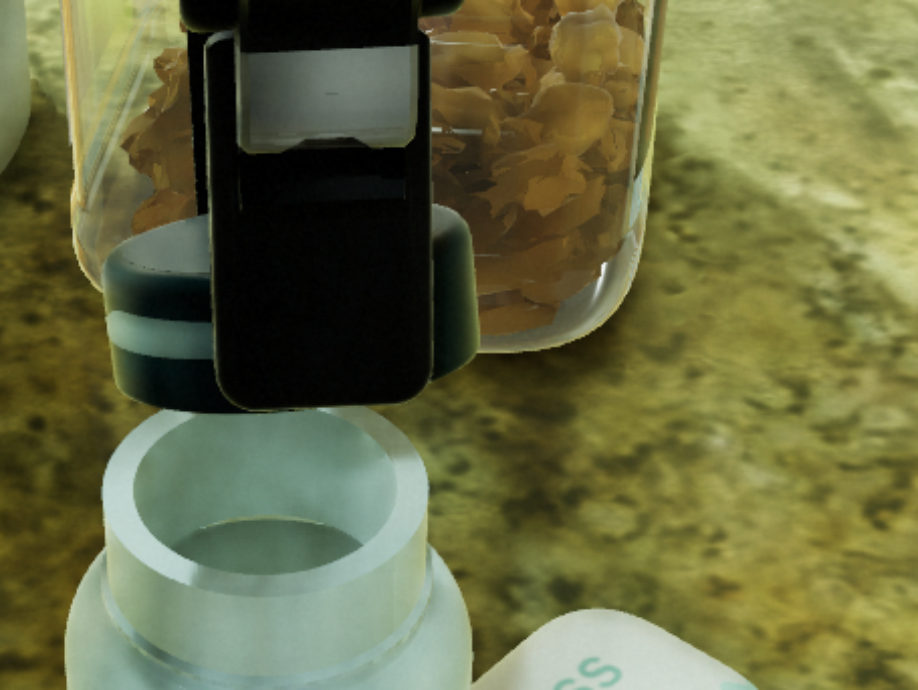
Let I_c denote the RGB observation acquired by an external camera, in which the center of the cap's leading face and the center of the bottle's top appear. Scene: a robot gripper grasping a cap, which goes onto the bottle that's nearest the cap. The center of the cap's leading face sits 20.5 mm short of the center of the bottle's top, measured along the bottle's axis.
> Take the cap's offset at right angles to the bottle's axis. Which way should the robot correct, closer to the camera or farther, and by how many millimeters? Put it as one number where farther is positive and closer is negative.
+3 mm

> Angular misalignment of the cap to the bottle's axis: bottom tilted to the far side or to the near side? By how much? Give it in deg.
Near side, 23 deg

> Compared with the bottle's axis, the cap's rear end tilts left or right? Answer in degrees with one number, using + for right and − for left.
-6

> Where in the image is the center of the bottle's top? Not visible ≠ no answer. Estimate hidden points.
[264, 484]

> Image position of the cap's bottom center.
[296, 361]

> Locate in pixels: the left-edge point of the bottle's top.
[100, 484]

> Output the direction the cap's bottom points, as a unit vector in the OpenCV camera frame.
[0.12, 0.95, 0.27]

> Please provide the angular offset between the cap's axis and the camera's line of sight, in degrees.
75 deg

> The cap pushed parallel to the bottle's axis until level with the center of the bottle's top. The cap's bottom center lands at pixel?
[296, 500]
